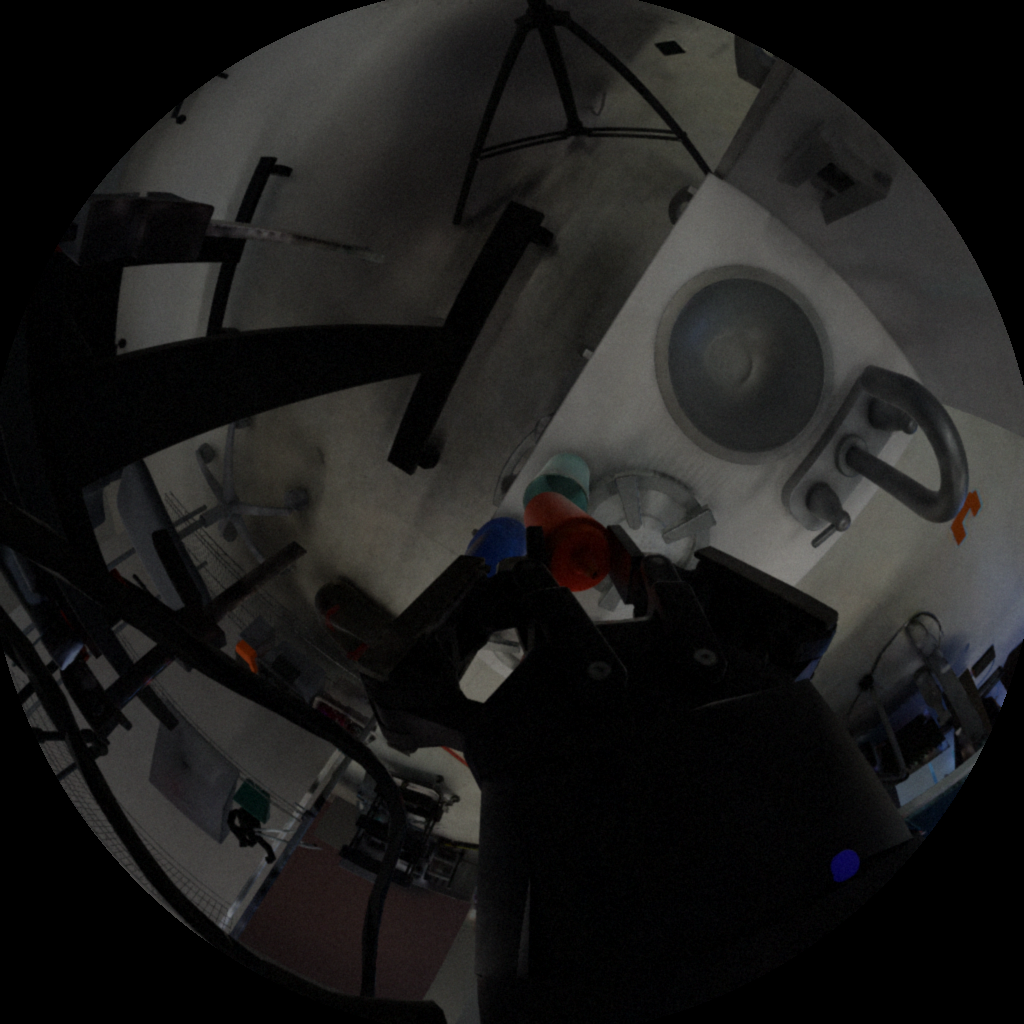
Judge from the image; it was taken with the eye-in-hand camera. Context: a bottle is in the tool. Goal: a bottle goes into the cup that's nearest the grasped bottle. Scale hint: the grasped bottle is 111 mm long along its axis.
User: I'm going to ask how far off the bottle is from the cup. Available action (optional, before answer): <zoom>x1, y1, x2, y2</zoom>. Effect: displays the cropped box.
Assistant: <zoom>410, 420, 670, 680</zoom>
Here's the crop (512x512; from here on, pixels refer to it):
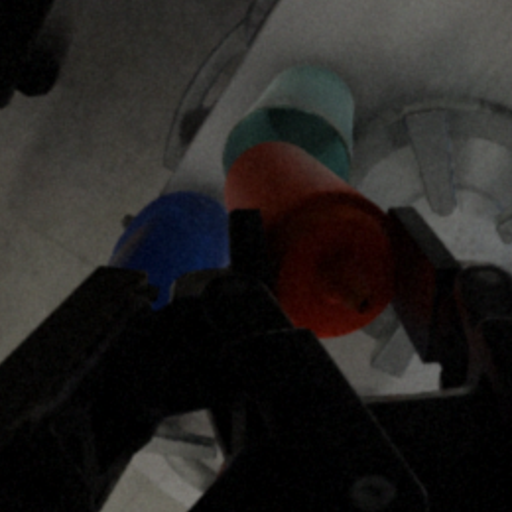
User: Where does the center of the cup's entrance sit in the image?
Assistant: (286, 167)
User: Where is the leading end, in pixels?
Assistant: (273, 190)
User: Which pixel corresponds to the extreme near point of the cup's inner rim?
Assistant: (307, 112)
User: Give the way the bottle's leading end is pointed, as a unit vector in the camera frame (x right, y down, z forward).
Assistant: [-0.06, -0.19, 0.98]
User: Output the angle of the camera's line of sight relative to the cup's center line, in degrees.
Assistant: 26°
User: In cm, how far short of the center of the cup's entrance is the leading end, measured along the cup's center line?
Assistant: 1.6 cm
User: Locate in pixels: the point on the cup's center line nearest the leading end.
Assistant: (278, 186)
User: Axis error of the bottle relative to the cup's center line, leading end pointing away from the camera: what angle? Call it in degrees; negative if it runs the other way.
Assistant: 20
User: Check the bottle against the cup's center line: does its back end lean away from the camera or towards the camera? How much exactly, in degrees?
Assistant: towards, 20°
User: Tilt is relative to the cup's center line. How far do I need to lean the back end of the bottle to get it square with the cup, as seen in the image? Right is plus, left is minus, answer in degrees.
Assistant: -13°
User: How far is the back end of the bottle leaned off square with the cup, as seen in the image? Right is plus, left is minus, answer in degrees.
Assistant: 13°
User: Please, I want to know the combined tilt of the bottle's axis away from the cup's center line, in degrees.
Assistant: 23°
